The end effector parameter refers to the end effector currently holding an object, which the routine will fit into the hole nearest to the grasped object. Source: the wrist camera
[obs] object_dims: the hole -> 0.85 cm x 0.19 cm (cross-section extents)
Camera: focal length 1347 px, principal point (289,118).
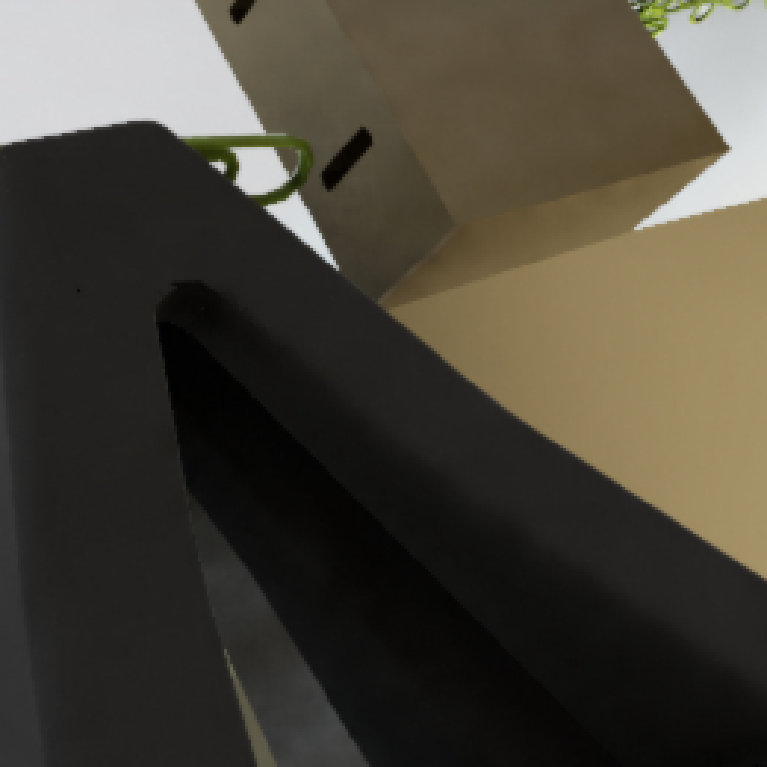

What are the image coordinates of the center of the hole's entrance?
(345,159)
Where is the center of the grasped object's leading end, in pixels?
(309,168)
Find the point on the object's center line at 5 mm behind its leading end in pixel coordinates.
(259,171)
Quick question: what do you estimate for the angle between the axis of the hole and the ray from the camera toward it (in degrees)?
50
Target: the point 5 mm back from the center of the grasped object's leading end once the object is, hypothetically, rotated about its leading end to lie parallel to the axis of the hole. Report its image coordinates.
(262,178)
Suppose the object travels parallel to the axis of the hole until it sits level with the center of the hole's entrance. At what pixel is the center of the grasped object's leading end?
(347,160)
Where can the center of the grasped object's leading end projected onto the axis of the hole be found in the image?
(307,167)
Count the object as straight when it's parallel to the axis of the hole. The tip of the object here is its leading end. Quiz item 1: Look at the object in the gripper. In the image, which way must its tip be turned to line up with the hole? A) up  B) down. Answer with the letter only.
A
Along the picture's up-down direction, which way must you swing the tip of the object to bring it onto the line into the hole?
Upward
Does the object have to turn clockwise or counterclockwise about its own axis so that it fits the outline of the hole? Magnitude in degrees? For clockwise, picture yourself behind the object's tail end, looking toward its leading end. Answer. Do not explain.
20 degrees clockwise
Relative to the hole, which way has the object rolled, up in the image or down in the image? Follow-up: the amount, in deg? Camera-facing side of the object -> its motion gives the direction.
20 degrees up
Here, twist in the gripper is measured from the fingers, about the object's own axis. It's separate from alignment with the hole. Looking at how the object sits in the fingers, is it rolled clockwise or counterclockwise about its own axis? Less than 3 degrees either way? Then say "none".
Counterclockwise
